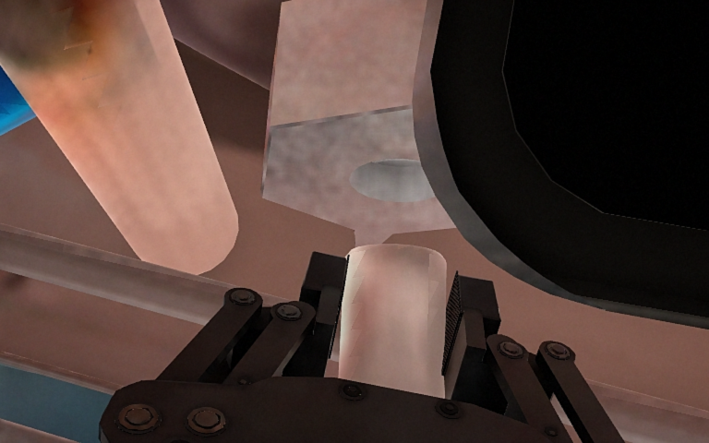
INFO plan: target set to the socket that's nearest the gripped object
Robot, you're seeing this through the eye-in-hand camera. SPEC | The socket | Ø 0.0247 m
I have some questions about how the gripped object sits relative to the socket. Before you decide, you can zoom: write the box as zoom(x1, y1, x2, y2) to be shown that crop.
zoom(210, 33, 620, 443)
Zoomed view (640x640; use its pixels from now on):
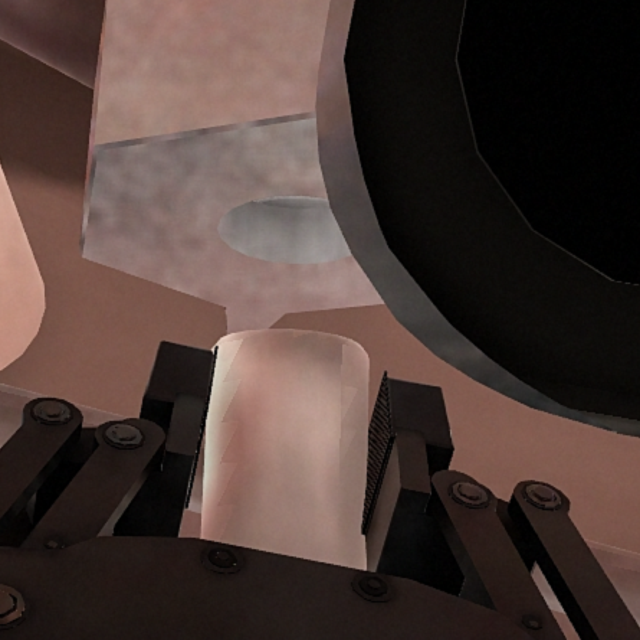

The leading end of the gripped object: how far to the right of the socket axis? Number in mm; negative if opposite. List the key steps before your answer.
Leading end at (289, 346), socket at (296, 231)
Gap along the axis ≈ 19.1 mm
Pushed straight in, it lands at (292, 231)
Its miss has a component of 4.3 px to the left
Scale that way ≈ 6.37 px/mm
Offset = 4.3 / 6.37 = 0.7 mm
So: -0.7

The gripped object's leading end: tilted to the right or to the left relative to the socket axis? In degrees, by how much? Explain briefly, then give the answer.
Leading end at (289, 346)
30 mm back along its center line: (282, 547)
If it were straight, that would be at (284, 544)
The difference has a component of 2.5 px to the left
At about 6.97 px/mm, that's 2.5 / 6.97 = 0.4 mm
Its tail end leans asin(0.4 / 30) = 1° that way, so its leading end points to the right
So: 1 deg right

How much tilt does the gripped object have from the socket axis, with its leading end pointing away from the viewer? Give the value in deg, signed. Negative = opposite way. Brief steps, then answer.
Leading end at (289, 346)
30 mm back along its center line: (282, 547)
If it were straight, that would be at (284, 544)
The difference has a component of 5.2 px away from the viewer
At about 1.38 px/mm, that's 5.2 / 1.38 = 3.8 mm
Its tail end leans asin(3.8 / 30) = 7° that way, so its leading end points toward the viewer
So: -7

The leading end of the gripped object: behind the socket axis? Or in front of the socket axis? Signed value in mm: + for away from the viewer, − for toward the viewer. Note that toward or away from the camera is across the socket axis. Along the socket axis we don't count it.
0.1
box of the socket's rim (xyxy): [217, 195, 376, 263]
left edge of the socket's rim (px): (217, 230)
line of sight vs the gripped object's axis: 77 deg
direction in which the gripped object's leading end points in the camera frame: [0.05, -0.96, 0.26]
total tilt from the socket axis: 7 deg
